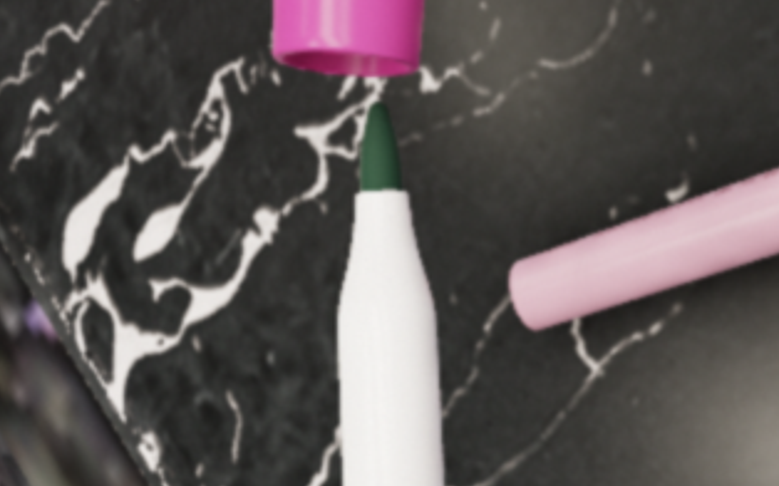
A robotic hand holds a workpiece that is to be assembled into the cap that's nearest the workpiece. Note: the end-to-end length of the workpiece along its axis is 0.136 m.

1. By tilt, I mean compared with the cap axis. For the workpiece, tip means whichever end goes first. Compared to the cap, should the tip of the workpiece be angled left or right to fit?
Right.
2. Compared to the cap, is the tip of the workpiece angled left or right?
Left.
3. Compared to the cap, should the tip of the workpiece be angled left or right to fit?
Right.
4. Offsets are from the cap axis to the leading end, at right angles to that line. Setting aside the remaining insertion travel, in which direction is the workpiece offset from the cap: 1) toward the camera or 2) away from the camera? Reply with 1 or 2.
2
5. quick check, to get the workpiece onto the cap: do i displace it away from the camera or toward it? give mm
toward the camera, 5.7 mm
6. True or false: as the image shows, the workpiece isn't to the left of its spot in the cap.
True
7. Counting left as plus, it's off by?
-2.6 mm
